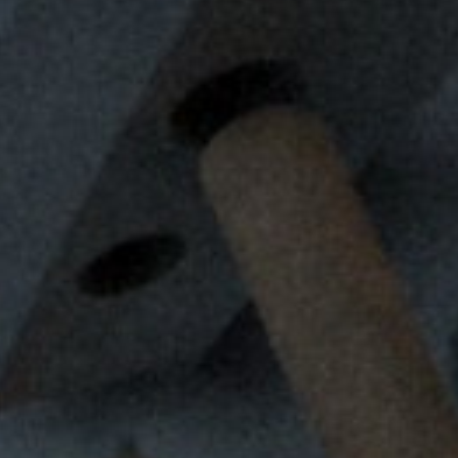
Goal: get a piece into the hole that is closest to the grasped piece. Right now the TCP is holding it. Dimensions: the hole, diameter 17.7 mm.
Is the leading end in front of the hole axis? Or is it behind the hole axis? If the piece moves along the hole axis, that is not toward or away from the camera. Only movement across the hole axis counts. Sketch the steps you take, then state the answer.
Leading end at (251, 127), hole at (238, 104)
Gap along the axis ≈ 1.1 mm
Pushed straight in, it lands at (248, 120)
Its miss has a component of 18.6 px away from the viewer
Scale that way ≈ 3.79 px/mm
Offset = 18.6 / 3.79 = 4.9 mm
Answer: Behind

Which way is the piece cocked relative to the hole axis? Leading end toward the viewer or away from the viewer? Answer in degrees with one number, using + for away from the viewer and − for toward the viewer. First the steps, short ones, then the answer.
If it were straight, the piece would be seen about 62° from end-on
It's seen about 61° from end-on
Its back end leans 62 - 61 = 1° toward the viewer, so its leading end points away from the viewer
Answer: +1

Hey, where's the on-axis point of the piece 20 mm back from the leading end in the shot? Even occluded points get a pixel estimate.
(310, 259)

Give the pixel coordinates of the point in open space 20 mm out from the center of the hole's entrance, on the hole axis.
(297, 240)
